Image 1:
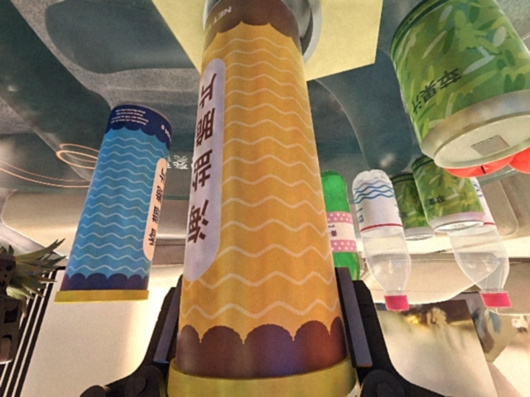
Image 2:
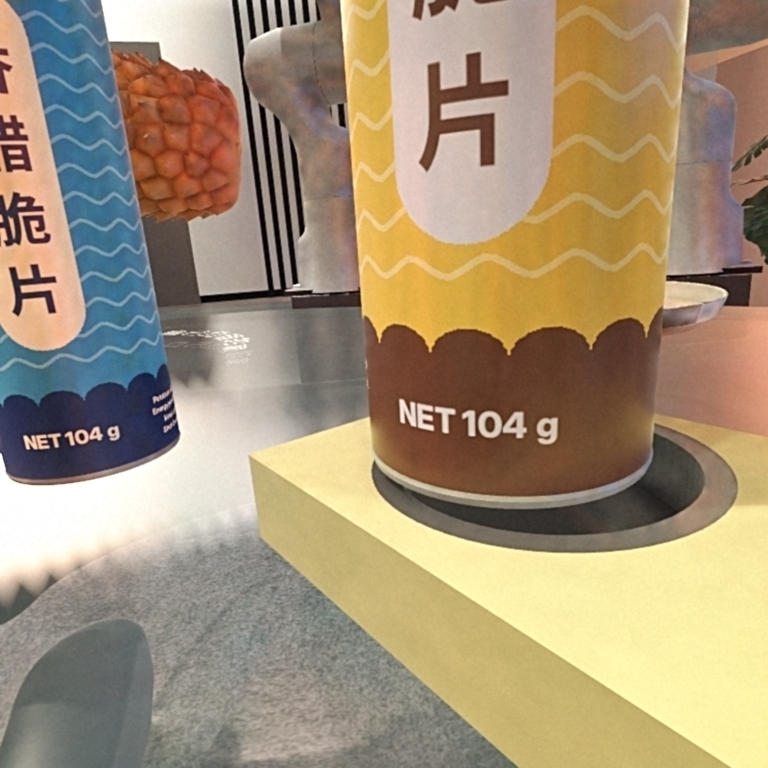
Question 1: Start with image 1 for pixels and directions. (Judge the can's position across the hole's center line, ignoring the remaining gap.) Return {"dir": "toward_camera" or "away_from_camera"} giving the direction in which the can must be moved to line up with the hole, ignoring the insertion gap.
{"dir": "toward_camera"}

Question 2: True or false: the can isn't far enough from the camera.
False

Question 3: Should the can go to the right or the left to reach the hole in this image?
The right

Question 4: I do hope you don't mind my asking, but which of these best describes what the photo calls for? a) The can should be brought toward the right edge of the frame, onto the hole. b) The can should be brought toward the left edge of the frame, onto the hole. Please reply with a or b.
a

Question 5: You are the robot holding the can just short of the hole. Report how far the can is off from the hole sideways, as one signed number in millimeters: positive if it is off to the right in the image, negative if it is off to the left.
-7.7 mm
